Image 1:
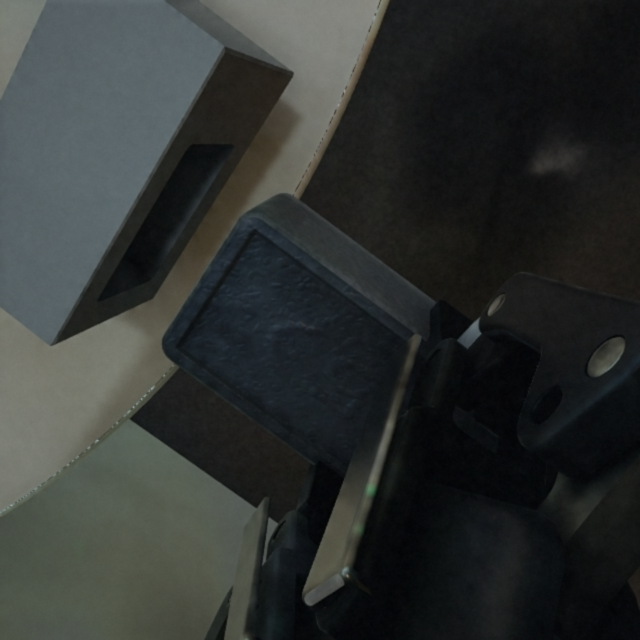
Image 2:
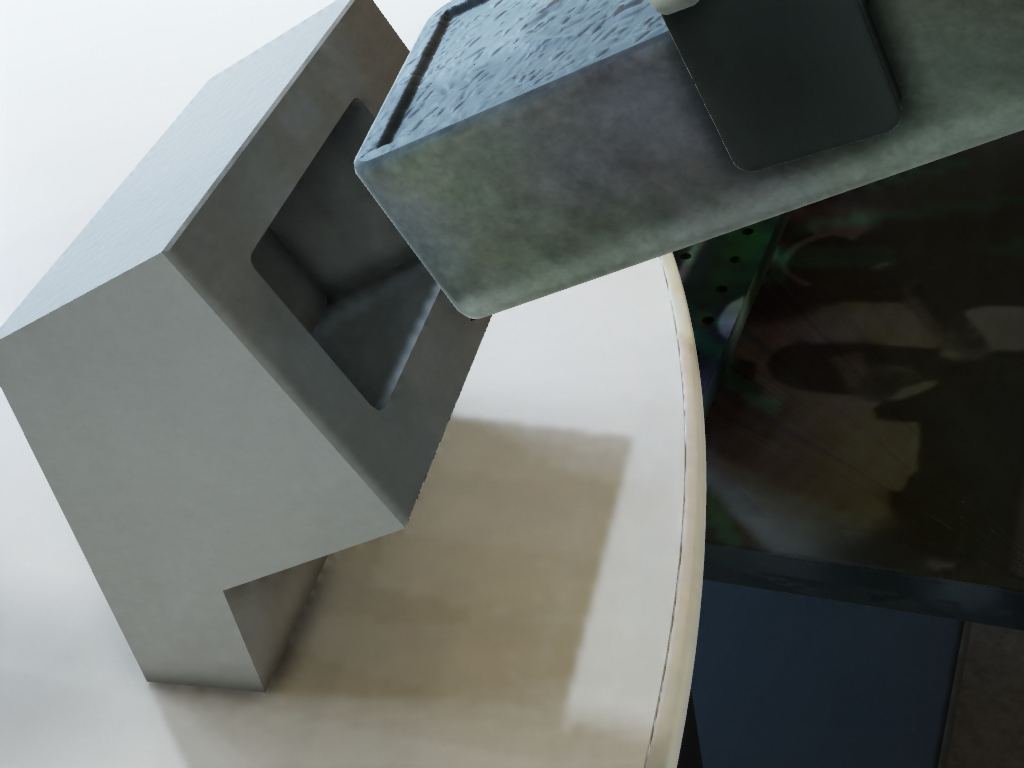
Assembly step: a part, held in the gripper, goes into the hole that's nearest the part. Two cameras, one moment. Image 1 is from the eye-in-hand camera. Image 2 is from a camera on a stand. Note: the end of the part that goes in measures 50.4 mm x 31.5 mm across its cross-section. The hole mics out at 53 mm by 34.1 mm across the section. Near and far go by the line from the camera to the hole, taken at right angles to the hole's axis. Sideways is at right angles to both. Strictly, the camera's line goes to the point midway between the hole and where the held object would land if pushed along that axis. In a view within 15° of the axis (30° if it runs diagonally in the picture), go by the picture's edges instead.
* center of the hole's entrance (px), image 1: (168, 221)
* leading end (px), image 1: (218, 264)
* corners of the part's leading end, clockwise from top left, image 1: (243, 207), (277, 188), (198, 309), (155, 345)
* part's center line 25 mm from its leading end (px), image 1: (290, 318)
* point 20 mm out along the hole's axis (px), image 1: (222, 262)
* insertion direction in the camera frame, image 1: [-0.79, -0.61, 0.03]
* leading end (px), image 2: (440, 163)
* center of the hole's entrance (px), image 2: (368, 247)
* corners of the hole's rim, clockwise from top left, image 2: (356, 93), (464, 237), (380, 417), (246, 259)
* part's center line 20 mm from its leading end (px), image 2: (545, 119)
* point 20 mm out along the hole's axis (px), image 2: (459, 202)
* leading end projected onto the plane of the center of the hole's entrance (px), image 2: (346, 211)
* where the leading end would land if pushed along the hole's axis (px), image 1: (159, 219)

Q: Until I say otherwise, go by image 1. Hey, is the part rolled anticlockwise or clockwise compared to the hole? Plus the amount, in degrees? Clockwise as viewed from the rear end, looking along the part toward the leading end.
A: 3 degrees anticlockwise

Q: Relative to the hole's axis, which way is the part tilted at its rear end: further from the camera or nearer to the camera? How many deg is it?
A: 4 degrees further

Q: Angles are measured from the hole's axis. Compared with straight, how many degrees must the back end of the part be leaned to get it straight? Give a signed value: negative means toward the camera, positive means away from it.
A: -4°

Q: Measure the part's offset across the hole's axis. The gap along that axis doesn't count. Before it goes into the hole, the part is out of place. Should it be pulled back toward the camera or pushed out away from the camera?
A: Pushed out

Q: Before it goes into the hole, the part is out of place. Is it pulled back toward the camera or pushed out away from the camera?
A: Pulled back

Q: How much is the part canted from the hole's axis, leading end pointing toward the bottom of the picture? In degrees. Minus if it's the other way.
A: 1
